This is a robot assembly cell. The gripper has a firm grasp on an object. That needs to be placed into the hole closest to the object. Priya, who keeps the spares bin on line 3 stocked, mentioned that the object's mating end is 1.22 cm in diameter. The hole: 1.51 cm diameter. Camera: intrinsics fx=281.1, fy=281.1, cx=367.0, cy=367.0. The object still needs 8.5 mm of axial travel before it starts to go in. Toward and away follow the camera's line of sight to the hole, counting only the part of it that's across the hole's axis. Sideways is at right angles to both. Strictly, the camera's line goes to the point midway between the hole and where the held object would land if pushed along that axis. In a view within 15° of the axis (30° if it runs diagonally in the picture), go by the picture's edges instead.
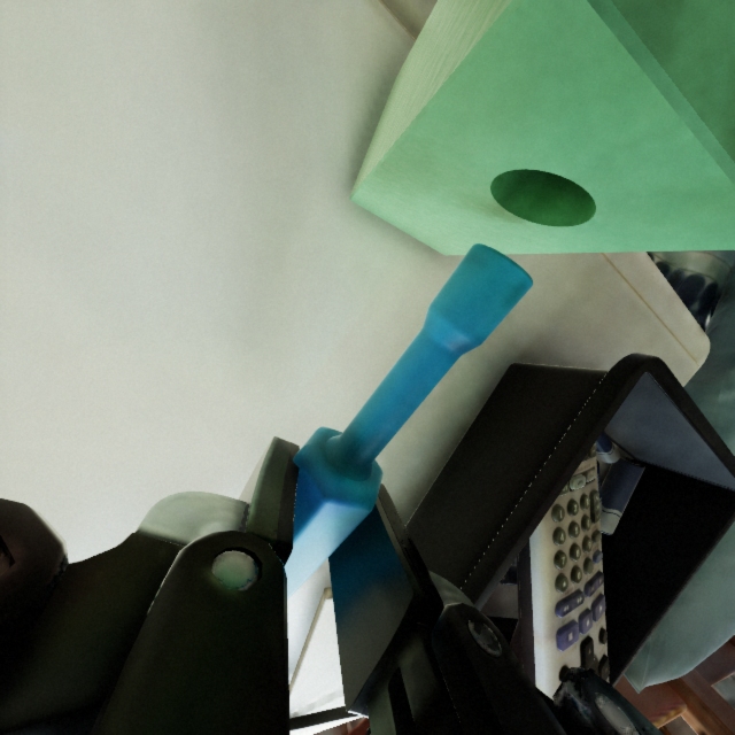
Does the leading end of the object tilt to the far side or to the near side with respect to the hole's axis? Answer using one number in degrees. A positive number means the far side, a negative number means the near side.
-3
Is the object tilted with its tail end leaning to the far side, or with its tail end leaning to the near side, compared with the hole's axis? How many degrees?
far side, 3°
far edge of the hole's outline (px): (527, 220)
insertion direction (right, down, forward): [0.42, -0.88, -0.24]
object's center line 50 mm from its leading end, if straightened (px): (379, 488)
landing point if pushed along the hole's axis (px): (531, 212)
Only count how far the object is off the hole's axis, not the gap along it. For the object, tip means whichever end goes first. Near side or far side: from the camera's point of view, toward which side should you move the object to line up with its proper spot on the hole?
Near side
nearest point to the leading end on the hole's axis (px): (508, 256)
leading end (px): (503, 263)
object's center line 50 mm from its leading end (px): (349, 455)
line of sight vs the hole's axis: 66°
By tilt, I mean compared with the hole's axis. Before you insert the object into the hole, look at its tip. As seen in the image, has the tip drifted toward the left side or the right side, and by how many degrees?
The right side, 11 degrees
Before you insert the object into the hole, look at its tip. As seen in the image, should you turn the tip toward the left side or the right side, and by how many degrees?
The left side, 11 degrees
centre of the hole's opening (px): (538, 201)
